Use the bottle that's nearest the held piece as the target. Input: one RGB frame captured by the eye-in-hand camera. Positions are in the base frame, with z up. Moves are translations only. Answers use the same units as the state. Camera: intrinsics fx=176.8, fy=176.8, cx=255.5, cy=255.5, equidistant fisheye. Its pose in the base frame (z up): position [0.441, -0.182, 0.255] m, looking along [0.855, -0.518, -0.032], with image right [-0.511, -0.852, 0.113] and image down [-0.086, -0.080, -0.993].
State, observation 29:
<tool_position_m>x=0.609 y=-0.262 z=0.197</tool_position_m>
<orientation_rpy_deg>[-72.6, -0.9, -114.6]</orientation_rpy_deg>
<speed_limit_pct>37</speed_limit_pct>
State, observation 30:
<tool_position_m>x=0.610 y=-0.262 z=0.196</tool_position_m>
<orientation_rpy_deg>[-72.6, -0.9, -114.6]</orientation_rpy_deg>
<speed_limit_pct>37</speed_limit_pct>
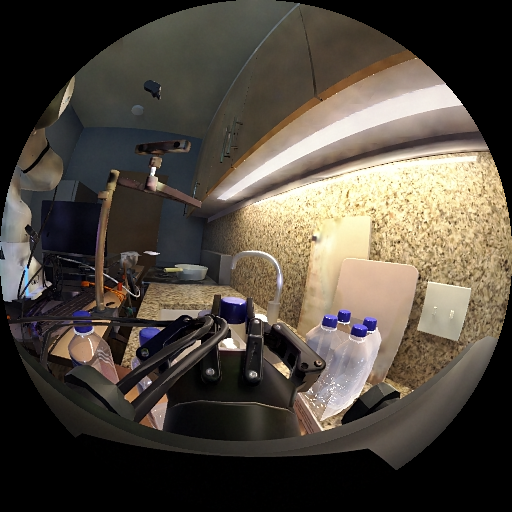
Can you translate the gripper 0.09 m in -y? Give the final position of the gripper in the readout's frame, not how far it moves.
x=0.610 y=-0.352 z=0.196
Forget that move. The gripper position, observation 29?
x=0.609 y=-0.262 z=0.197
